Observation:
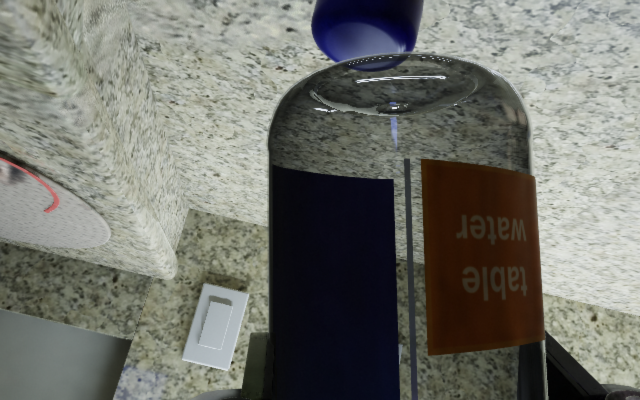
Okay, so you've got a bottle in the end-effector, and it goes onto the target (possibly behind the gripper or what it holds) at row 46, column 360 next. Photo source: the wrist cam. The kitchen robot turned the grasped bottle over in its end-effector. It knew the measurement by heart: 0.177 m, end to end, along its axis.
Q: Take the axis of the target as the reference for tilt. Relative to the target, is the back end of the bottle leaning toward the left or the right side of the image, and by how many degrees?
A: Toward the right side, 13.1 degrees
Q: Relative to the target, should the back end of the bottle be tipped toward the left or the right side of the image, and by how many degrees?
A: Toward the left side, 13.1 degrees
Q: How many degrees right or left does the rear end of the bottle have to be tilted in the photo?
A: 13.1° left.
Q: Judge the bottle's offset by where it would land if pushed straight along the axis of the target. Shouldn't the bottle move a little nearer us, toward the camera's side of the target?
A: No
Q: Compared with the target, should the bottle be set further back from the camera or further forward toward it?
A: Further back
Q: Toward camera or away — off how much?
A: 2.0 mm toward the camera.
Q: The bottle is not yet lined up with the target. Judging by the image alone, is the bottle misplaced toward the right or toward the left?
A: Toward the right
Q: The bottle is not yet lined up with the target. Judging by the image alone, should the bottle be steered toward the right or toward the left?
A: Toward the left
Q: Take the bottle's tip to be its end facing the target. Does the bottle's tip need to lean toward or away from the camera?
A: It needs to lean away from the camera.
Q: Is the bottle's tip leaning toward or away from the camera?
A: It's leaning toward the camera.
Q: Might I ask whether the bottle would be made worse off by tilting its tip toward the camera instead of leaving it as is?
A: Yes
